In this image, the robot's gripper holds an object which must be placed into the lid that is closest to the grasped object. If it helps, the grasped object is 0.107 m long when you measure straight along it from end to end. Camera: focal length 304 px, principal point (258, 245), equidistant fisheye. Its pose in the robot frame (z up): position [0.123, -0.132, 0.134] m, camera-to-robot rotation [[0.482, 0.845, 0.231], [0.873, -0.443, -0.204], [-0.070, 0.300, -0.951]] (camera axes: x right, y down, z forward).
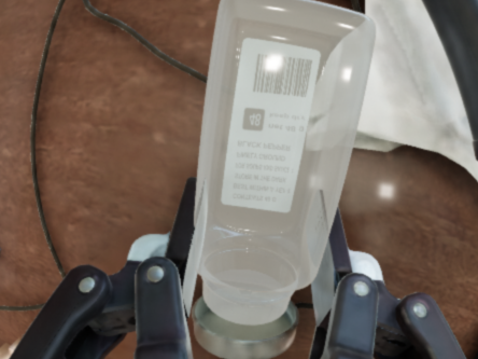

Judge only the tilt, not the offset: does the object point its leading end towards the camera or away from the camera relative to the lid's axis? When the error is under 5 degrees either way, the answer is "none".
away
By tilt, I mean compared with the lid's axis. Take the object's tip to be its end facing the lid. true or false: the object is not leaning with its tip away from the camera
false
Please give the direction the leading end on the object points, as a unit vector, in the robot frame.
[0.77, -0.61, -0.19]
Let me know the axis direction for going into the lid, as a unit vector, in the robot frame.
[0.84, -0.54, -0.01]
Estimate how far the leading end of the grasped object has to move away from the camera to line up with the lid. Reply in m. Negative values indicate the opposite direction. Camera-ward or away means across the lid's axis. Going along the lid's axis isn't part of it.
-0.0026
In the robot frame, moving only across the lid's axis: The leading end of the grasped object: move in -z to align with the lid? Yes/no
no
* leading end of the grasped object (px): (246, 294)
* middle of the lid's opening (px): (245, 310)
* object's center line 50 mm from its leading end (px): (265, 179)
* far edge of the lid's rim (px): (247, 287)
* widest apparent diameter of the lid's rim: 100 px
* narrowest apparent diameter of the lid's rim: 50 px
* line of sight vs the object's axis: 51 degrees
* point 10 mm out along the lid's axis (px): (247, 289)
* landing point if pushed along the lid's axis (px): (245, 307)
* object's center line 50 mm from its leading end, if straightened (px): (253, 173)
